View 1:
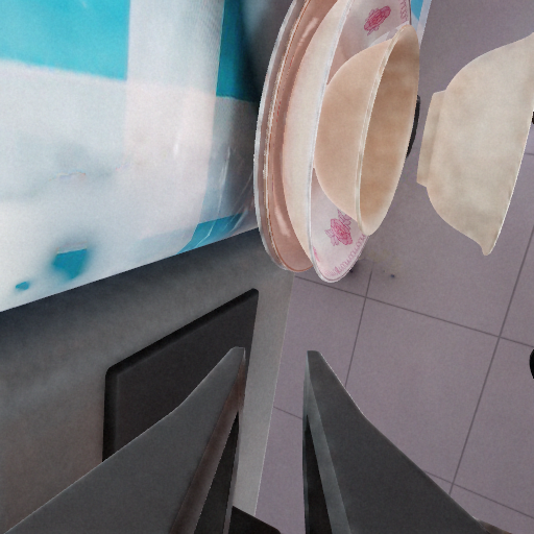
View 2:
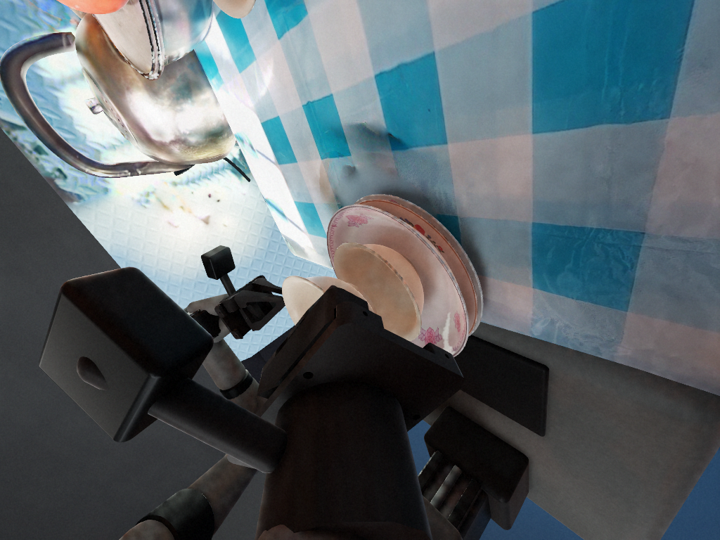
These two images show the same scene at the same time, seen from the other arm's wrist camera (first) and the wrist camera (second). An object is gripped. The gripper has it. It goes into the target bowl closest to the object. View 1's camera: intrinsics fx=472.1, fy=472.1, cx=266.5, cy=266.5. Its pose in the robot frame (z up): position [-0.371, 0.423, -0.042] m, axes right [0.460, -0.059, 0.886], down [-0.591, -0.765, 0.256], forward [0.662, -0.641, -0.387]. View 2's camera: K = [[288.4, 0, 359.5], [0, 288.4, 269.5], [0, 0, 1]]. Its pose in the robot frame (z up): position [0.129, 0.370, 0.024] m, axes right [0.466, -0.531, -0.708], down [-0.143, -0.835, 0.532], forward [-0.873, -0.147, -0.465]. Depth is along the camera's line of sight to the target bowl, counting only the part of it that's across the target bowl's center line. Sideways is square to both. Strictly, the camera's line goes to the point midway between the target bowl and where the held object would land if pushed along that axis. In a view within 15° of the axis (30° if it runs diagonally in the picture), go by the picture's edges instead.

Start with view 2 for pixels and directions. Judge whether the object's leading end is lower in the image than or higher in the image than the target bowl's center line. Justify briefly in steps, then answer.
Leading end at (357, 304), target bowl at (372, 293)
Gap along the axis ≈ 19.2 mm
Pushed straight in, it lands at (371, 292)
Its miss has a component of 1.7 px up in the image
Scale that way ≈ 1.03 px/mm
Offset = 1.7 / 1.03 = 1.7 mm
So: Higher
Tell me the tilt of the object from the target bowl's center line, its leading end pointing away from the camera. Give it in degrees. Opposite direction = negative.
5
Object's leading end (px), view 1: (425, 139)
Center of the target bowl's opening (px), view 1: (391, 136)
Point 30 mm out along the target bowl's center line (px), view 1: (445, 144)
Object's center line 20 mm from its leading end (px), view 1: (464, 142)
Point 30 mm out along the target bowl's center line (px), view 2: (350, 312)
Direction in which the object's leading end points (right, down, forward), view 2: [0.67, -0.51, 0.54]
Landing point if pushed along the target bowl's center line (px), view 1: (391, 133)
